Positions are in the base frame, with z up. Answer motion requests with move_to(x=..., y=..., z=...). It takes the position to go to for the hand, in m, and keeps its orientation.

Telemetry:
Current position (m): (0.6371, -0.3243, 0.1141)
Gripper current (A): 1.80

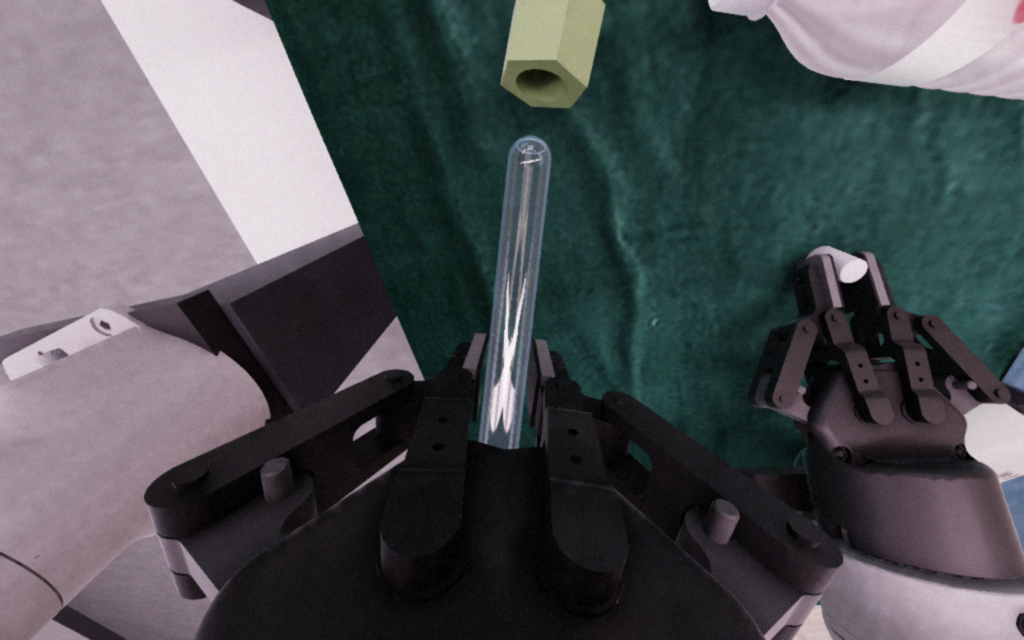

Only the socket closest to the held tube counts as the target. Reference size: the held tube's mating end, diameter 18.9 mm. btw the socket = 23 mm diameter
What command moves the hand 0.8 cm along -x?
move_to(x=0.6291, y=-0.3243, z=0.1141)
